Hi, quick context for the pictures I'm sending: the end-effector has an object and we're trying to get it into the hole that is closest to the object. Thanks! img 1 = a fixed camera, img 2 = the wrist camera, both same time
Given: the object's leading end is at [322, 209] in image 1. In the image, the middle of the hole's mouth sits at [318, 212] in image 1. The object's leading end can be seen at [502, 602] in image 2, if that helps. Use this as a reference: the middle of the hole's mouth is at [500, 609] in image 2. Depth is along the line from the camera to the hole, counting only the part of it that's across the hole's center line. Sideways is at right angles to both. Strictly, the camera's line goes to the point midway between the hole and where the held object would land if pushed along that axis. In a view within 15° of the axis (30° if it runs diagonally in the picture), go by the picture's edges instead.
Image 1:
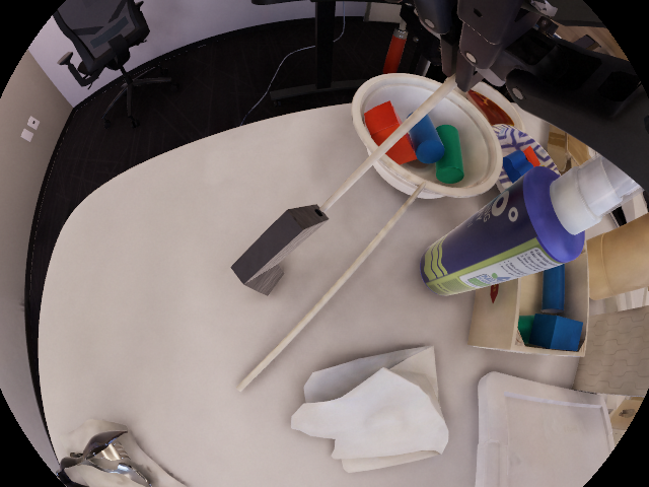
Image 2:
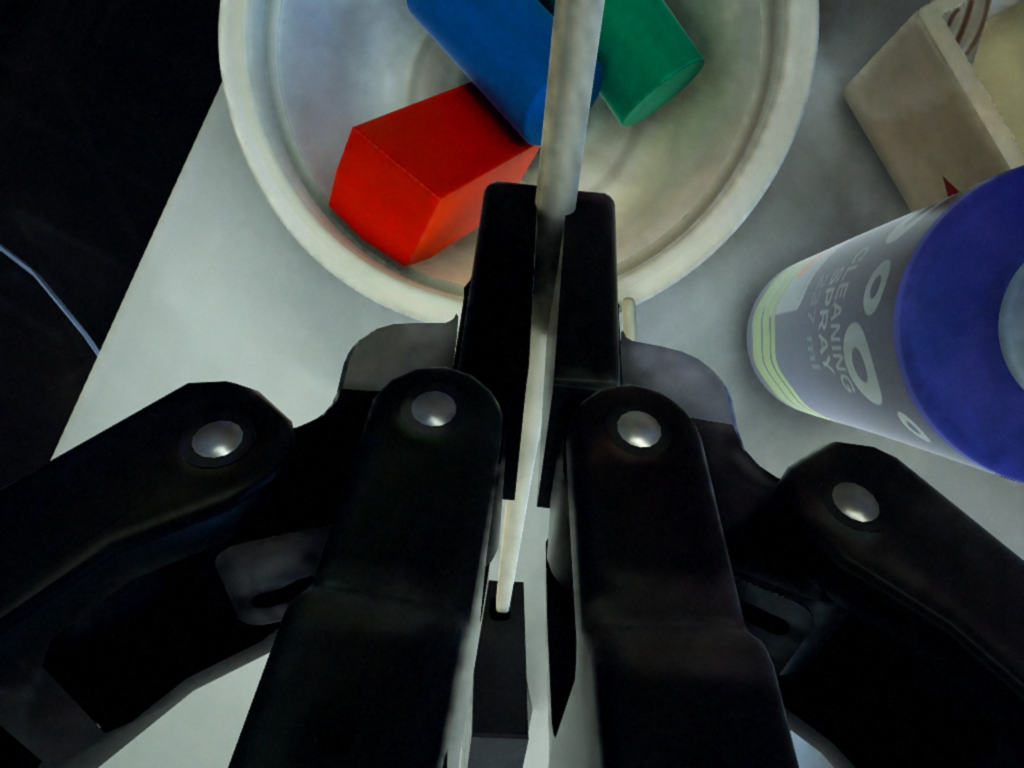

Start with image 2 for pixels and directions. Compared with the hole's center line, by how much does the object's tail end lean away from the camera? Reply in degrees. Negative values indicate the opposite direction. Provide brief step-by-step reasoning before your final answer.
If it were straight, the object would be seen about 38° from end-on
It's seen about 23° from end-on
Its tail end leans 38 - 23 = 15° closer to the camera, so its leading end points farther from the camera
=> -15
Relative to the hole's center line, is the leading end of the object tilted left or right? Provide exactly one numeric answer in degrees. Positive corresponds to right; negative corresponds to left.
1
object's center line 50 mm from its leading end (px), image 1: [383, 147]
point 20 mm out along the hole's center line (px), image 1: [344, 190]
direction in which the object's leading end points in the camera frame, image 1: [-0.60, 0.55, 0.57]
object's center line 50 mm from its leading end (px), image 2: [515, 497]
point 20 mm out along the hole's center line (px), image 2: [507, 555]
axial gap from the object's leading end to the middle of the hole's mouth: 3.3 mm
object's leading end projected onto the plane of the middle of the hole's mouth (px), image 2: [501, 610]
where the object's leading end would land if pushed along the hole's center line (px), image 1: [318, 213]
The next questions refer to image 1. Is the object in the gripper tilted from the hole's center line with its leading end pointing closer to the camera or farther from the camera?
farther
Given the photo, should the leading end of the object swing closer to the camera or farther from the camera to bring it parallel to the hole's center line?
closer
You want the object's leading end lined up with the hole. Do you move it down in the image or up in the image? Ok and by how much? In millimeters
up, 0.3 mm
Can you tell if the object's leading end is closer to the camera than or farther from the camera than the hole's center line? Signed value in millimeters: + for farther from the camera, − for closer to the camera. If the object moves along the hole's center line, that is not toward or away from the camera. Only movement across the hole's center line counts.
-0.5
